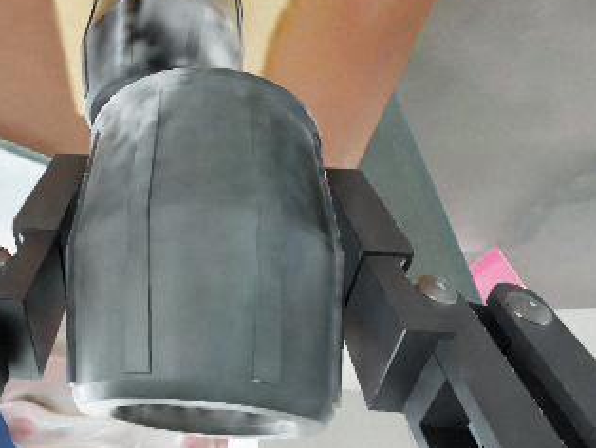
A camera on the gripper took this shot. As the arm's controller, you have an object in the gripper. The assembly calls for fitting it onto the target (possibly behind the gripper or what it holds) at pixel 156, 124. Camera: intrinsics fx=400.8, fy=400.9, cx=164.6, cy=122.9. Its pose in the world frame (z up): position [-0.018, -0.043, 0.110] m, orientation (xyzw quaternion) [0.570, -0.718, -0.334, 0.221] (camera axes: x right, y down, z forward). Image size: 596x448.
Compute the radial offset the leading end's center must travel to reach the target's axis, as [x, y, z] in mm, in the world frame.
[-1.2, 11.5, 0.0]
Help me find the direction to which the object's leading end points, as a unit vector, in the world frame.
[0.00, -0.01, -1.00]
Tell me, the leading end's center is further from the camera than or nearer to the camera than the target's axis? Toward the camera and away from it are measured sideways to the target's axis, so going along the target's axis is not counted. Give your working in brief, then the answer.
Leading end at (202, 152), target at (156, 124)
Gap along the axis ≈ 11.0 mm
Pushed straight on, it lands at (202, 114)
Its miss has a component of 12.3 px nearer to the camera
Scale that way ≈ 2.94 px/mm
Offset = 12.3 / 2.94 = 4.2 mm
Answer: nearer
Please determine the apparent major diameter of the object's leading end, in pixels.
227 px
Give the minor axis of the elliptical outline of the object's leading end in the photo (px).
145 px
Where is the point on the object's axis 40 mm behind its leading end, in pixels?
(199, 370)
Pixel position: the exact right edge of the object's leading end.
(315, 159)
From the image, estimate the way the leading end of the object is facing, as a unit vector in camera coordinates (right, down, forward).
[0.07, -0.73, 0.68]
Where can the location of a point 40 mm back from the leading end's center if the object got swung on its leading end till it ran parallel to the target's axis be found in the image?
(203, 370)
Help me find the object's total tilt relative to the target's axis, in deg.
1 degree
